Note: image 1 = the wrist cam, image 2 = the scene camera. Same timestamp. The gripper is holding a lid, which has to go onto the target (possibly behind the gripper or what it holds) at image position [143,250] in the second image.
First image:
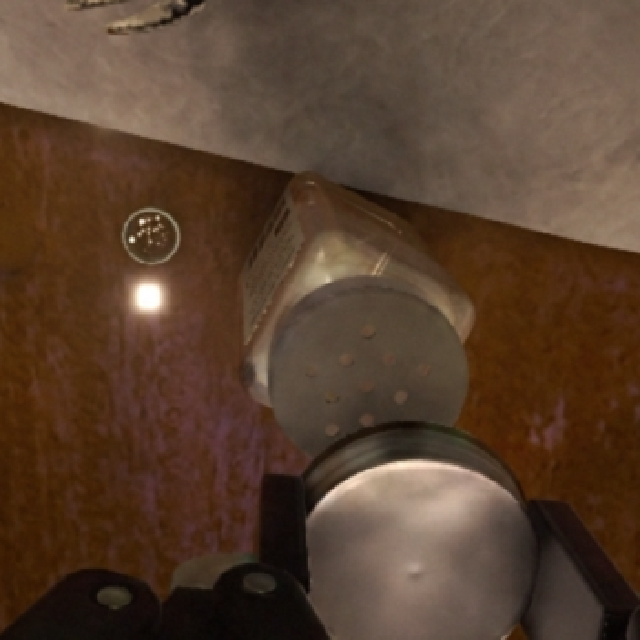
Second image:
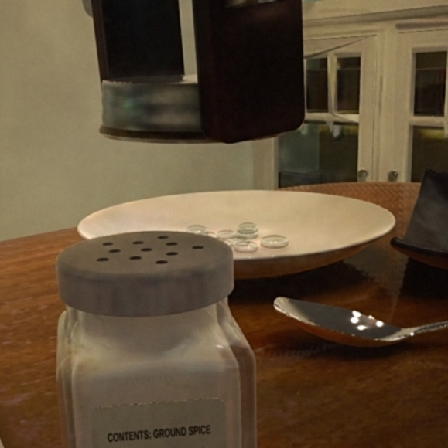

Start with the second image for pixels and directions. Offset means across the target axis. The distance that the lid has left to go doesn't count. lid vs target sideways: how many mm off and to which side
12.4 mm, right
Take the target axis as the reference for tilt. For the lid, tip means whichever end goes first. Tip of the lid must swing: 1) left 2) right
2
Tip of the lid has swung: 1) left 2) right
1
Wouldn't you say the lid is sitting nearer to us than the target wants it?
No
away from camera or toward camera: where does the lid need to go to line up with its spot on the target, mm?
toward camera, 13.2 mm
